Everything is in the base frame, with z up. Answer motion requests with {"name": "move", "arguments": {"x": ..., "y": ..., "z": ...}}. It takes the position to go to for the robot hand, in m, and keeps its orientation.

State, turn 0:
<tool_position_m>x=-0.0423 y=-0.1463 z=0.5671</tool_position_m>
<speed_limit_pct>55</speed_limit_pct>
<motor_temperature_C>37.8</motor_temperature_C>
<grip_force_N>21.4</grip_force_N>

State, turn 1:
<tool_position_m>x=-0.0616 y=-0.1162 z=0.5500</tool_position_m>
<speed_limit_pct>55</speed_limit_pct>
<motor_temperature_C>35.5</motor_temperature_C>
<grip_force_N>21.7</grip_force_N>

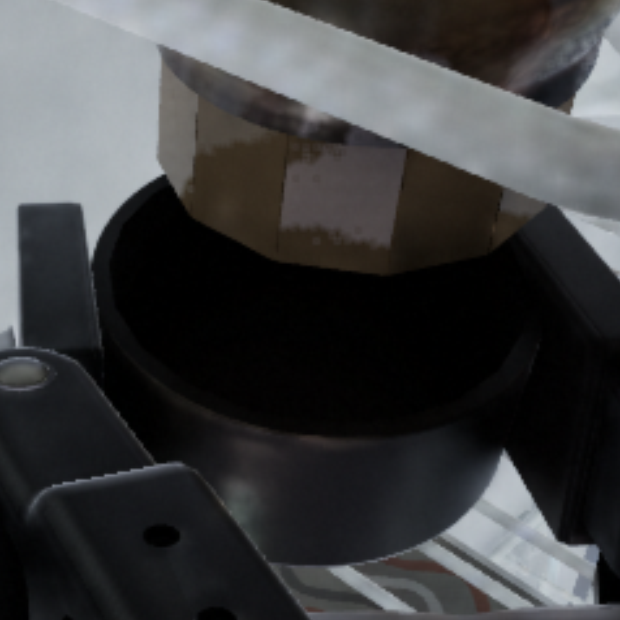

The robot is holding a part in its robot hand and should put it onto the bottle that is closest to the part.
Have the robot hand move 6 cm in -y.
{"name": "move", "arguments": {"x": -0.0616, "y": -0.1762, "z": 0.5500}}
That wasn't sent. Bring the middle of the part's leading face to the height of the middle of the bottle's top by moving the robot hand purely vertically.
{"name": "move", "arguments": {"x": -0.0616, "y": -0.1162, "z": 0.5435}}
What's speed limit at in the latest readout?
55%
